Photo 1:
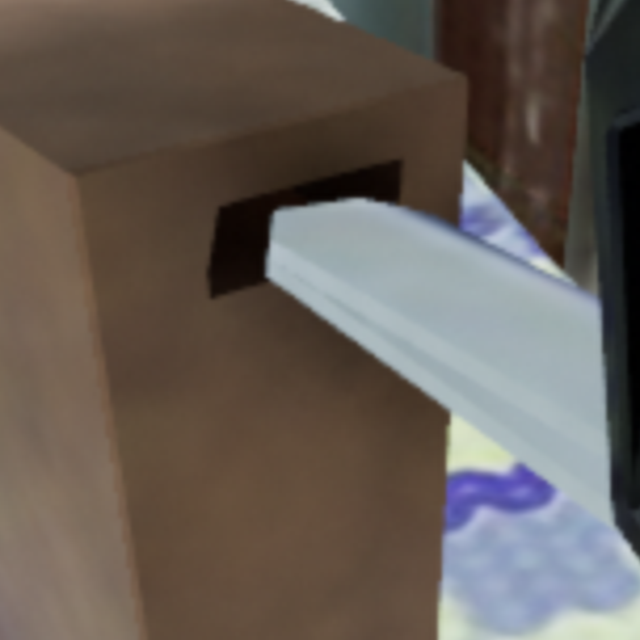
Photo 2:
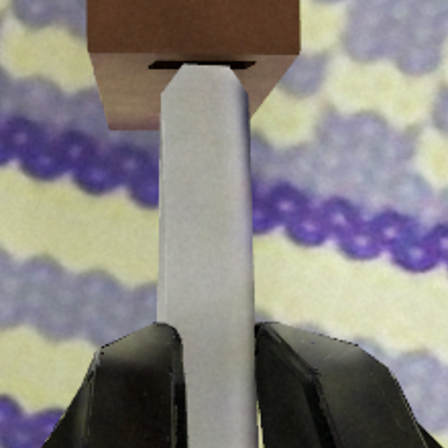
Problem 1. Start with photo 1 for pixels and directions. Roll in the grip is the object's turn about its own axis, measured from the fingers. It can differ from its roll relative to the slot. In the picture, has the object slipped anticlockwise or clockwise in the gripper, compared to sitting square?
clockwise
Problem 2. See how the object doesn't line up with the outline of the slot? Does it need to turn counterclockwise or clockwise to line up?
counterclockwise
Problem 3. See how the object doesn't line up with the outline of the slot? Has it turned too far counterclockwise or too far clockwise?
clockwise
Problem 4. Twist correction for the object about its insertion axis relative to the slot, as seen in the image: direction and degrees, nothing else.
counterclockwise 5°
